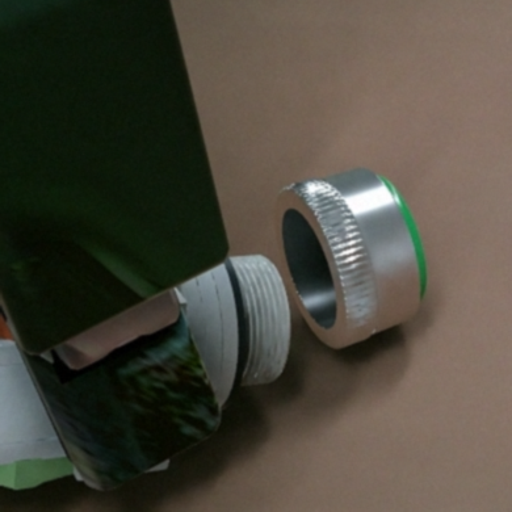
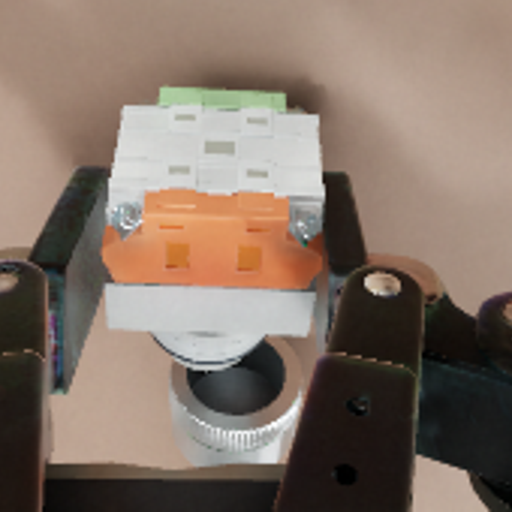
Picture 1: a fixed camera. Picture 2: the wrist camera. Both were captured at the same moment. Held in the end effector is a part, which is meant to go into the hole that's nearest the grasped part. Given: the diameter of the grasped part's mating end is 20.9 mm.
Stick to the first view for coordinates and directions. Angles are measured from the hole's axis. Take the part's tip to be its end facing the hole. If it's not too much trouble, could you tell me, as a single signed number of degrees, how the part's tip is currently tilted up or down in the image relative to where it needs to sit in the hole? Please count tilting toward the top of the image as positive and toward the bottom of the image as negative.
-13°
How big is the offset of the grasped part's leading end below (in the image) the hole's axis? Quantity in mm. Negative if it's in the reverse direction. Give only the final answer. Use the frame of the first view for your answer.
5.4
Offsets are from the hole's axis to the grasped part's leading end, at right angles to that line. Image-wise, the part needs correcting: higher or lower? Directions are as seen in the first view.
Higher
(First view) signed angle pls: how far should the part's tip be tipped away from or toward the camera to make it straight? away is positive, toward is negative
-8°
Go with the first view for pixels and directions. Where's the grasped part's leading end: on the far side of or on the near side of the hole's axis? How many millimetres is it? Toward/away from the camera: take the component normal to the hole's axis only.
Near side, 4.1 mm
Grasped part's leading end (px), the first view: (264, 318)
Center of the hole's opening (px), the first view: (308, 268)
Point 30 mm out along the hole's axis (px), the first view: (139, 326)
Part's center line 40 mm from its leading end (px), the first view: (21, 341)
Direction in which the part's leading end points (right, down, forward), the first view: [0.86, -0.05, 0.51]
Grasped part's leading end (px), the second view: (208, 322)
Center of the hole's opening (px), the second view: (236, 371)
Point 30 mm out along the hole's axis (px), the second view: (243, 259)
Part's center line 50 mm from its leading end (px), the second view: (218, 166)
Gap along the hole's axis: 11.2 mm
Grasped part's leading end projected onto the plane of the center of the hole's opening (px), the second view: (206, 362)
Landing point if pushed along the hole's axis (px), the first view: (326, 297)
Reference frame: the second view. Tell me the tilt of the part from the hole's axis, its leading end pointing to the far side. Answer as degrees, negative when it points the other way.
15
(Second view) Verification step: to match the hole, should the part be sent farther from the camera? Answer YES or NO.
NO
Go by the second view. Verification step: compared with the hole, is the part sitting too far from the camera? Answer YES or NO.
YES
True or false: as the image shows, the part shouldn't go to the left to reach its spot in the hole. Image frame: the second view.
True
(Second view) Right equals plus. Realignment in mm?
6.5 mm
